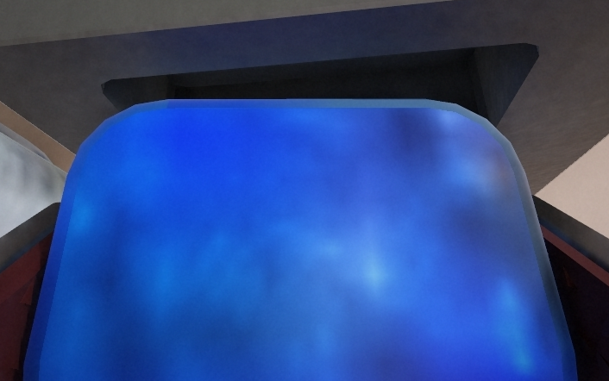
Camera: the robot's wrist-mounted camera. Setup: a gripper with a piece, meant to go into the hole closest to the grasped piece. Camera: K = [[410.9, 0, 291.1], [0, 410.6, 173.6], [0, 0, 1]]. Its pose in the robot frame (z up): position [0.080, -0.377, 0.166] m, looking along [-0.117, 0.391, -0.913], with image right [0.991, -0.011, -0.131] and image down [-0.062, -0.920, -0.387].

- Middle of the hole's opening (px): (314, 116)
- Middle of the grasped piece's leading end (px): (294, 133)
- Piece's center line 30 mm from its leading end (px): (298, 311)
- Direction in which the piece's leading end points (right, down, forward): [-0.01, -0.93, 0.38]
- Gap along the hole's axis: 3.3 mm
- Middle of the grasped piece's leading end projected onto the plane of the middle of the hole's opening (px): (294, 117)
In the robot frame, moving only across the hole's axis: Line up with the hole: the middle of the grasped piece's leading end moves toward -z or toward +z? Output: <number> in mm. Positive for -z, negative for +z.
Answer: 0.0
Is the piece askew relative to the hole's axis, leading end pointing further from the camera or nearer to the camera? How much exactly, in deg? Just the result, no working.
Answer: Nearer, 1 deg
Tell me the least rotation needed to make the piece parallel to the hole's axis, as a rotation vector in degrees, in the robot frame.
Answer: [-1, 0, 0]
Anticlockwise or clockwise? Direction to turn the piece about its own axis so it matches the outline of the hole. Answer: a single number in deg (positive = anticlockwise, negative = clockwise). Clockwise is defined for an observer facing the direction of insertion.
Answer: +8
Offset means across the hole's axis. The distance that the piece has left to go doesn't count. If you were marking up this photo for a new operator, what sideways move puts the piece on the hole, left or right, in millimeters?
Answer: Right, 3.5 mm
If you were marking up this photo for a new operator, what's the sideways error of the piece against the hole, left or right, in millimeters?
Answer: Left, 3.5 mm
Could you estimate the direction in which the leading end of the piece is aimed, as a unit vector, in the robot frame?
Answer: [0.00, 1.00, 0.02]
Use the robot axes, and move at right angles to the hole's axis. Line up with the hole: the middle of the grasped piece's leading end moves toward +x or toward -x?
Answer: +x
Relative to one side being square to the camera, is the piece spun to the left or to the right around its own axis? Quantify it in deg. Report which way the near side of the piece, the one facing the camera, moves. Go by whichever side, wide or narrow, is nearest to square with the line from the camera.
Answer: Right, 2 deg
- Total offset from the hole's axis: 3.5 mm
